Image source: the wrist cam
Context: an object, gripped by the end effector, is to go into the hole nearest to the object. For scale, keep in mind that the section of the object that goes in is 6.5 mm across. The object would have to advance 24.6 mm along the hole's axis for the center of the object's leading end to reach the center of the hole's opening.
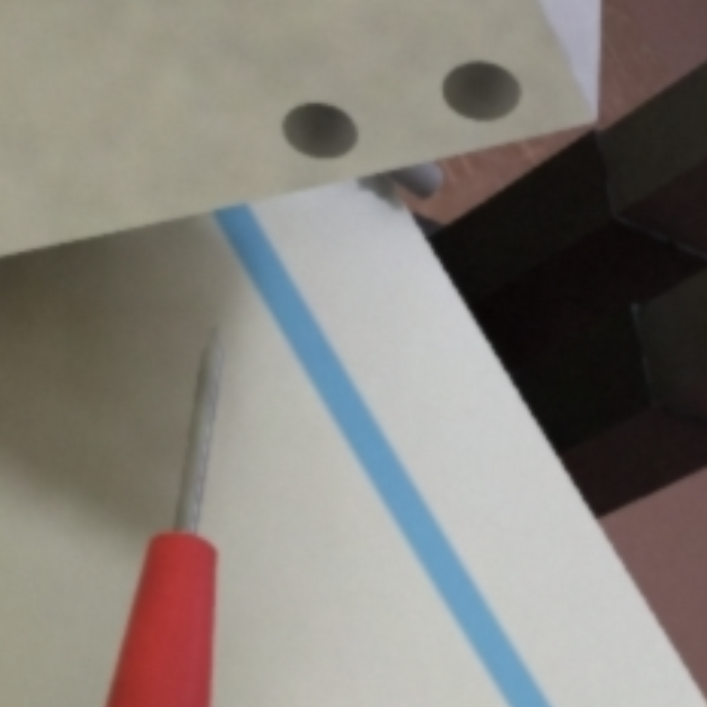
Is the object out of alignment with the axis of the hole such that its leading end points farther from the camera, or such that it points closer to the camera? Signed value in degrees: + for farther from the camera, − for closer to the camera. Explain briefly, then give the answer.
If it were straight, the object would be seen about 52° from end-on
It's seen about 56° from end-on
Its tail end leans 56 - 52 = 4° farther from the camera, so its leading end points closer to the camera
Final answer: -4

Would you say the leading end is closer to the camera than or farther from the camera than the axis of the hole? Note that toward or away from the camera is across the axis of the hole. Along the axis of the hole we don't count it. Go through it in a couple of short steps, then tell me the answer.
Leading end at (217, 323), hole at (320, 131)
Gap along the axis ≈ 24.6 mm
Pushed straight in, it lands at (267, 134)
Its miss has a component of 15.8 px farther from the camera
Scale that way ≈ 7.23 px/mm
Offset = 15.8 / 7.23 = 2.2 mm
Final answer: farther
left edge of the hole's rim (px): (282, 122)
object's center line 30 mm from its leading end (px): (168, 635)
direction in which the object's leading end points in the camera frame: [0.09, -0.69, 0.72]
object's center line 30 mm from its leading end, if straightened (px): (140, 616)
